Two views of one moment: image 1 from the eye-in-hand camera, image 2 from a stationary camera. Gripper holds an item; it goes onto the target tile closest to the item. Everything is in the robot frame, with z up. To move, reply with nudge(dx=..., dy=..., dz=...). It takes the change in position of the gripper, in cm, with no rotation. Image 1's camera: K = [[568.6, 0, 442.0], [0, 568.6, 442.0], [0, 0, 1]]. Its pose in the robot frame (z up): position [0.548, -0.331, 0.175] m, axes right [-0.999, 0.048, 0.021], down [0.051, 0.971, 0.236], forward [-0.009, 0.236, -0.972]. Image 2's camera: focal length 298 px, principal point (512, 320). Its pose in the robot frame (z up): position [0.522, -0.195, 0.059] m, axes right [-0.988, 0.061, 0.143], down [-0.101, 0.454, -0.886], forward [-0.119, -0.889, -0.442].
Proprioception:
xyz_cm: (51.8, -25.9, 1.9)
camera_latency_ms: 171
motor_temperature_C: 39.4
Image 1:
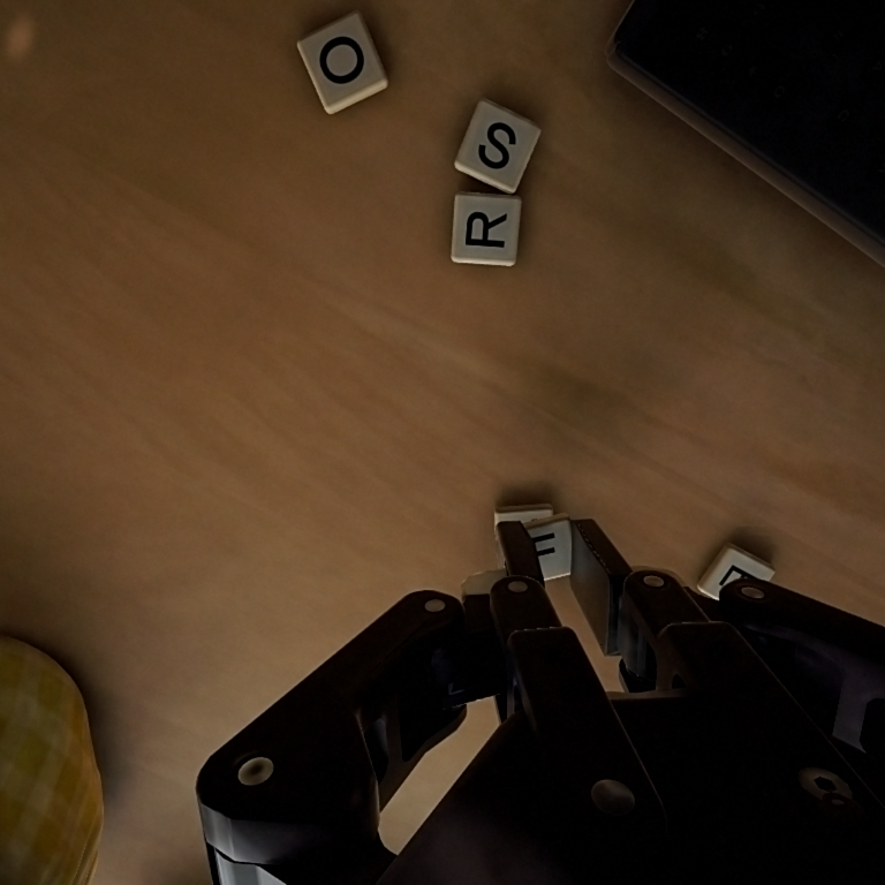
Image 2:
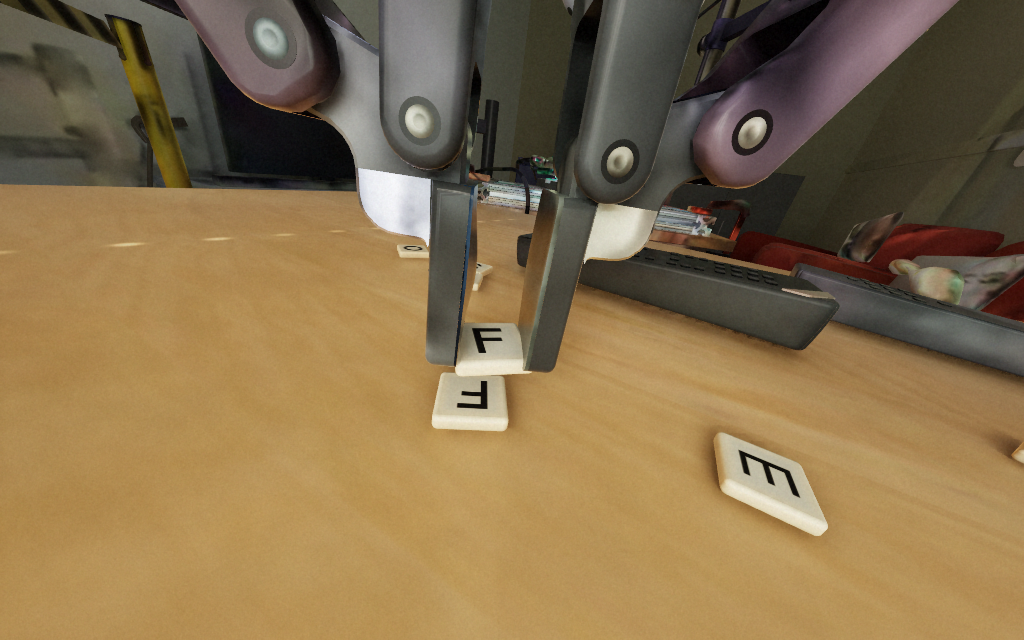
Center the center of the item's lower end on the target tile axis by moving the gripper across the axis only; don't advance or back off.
nudge(dx=0.3, dy=0.2, dz=0.0)
